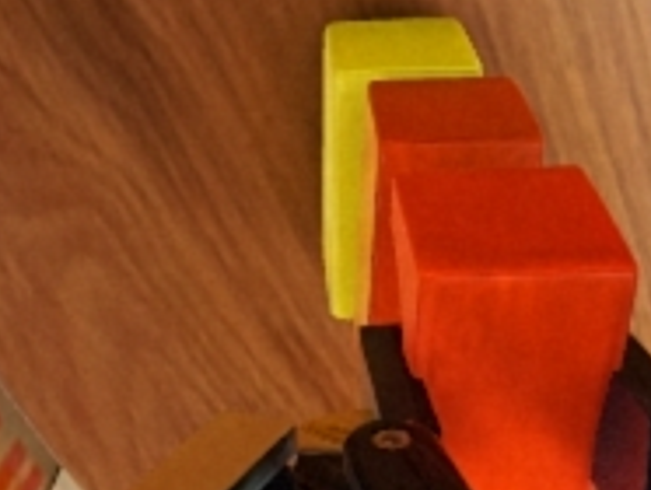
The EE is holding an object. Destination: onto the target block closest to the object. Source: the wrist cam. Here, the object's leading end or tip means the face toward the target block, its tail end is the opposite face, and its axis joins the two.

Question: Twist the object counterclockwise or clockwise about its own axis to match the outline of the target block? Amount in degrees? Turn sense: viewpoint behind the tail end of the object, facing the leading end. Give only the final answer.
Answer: Clockwise, 1.2°

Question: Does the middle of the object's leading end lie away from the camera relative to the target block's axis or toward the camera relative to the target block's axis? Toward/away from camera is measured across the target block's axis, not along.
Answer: Toward

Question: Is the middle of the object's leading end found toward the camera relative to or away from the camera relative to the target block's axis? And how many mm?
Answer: Toward, 3.4 mm

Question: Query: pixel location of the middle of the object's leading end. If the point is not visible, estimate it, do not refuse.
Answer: [470, 318]

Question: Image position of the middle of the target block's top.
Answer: [447, 285]

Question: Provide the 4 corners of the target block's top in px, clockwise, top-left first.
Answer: [375, 140], [549, 136], [507, 406], [362, 409]

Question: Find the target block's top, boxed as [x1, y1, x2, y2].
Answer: [362, 136, 549, 409]

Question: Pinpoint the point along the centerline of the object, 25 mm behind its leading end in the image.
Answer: [500, 418]

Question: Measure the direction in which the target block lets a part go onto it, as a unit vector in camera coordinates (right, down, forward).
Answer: [0.01, -0.58, 0.82]

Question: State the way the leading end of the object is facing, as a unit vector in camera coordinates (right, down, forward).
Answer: [0.00, -0.59, 0.81]

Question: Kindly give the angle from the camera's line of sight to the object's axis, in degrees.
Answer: 38.8°

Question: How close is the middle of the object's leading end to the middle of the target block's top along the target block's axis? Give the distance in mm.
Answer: 15.9 mm
